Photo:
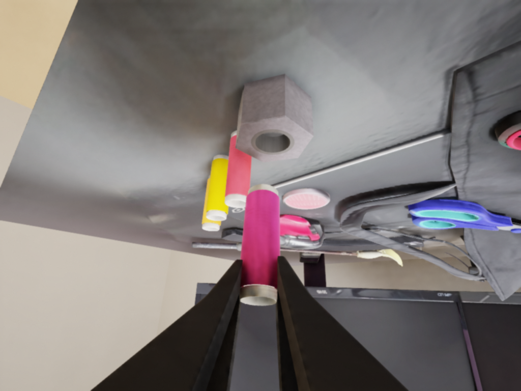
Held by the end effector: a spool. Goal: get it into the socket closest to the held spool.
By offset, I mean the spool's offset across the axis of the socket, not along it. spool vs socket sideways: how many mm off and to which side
5 mm, left
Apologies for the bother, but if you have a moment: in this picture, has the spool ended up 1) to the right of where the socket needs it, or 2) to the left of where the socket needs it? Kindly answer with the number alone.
2
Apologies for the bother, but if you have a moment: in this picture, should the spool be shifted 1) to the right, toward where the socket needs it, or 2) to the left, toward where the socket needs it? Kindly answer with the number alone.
1
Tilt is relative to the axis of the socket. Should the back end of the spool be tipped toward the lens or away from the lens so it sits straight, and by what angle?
Away from the lens, 14.2°
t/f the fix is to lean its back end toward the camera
false
